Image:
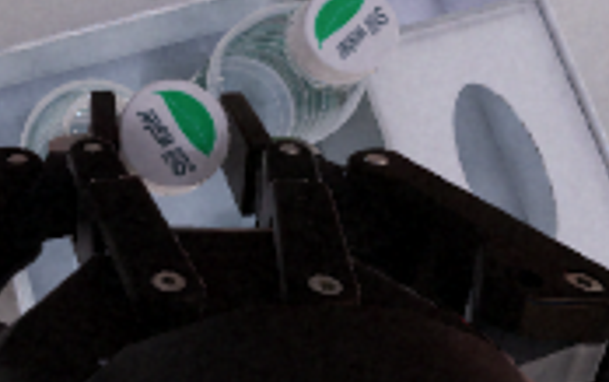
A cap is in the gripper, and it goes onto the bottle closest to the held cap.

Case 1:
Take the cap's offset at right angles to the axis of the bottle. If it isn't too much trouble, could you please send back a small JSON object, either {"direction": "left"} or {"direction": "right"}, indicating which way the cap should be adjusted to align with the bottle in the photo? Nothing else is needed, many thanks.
{"direction": "left"}

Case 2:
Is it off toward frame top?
No

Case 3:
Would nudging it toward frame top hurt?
No
